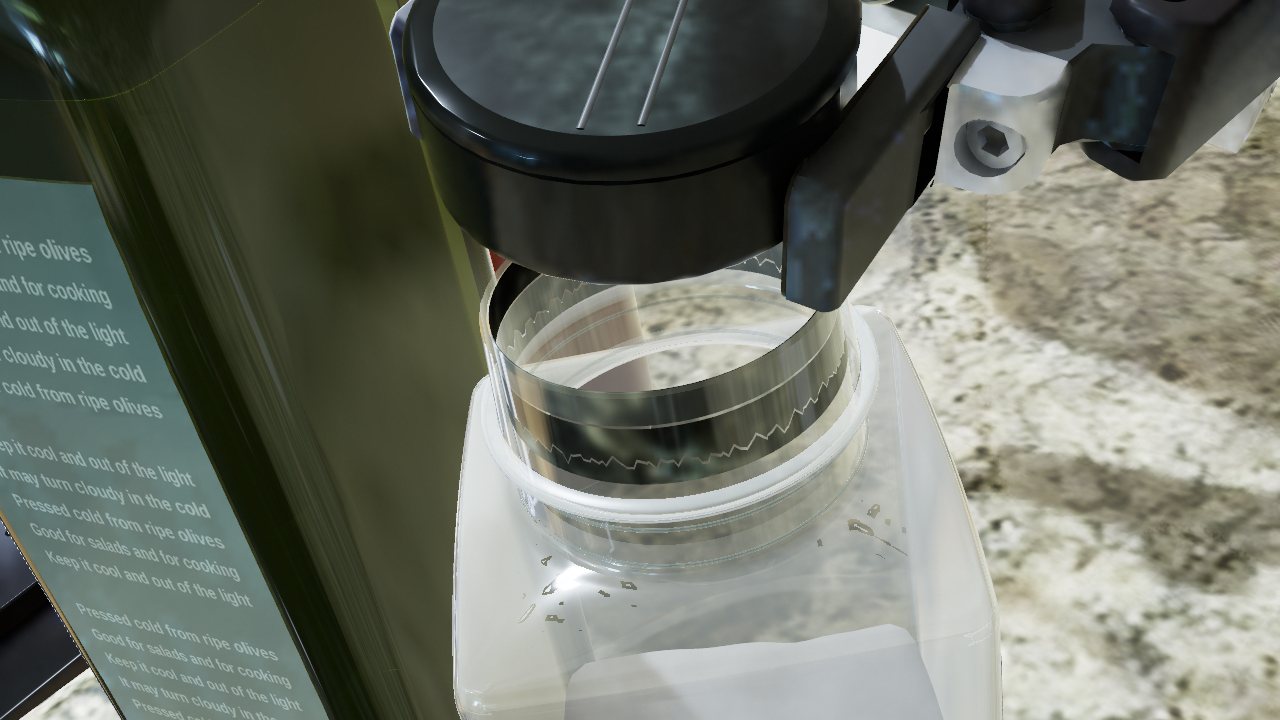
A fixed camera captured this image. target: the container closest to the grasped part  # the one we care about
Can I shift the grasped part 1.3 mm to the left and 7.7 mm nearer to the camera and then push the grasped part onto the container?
Not yet. Tilt the grasped part's back end 3 degrees to the left and 12 degrees further from the camera, pivoting on its leading end. Then make that move, and slide it straight on.
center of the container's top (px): (657, 279)
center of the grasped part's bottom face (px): (641, 135)
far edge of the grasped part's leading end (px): (621, 12)
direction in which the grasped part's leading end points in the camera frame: [0.08, 0.65, 0.75]
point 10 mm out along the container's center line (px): (645, 215)
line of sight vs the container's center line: 57 degrees
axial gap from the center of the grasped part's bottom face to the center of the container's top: 17.4 mm
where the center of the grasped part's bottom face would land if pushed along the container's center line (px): (661, 247)
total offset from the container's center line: 7.8 mm
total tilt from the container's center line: 13 degrees
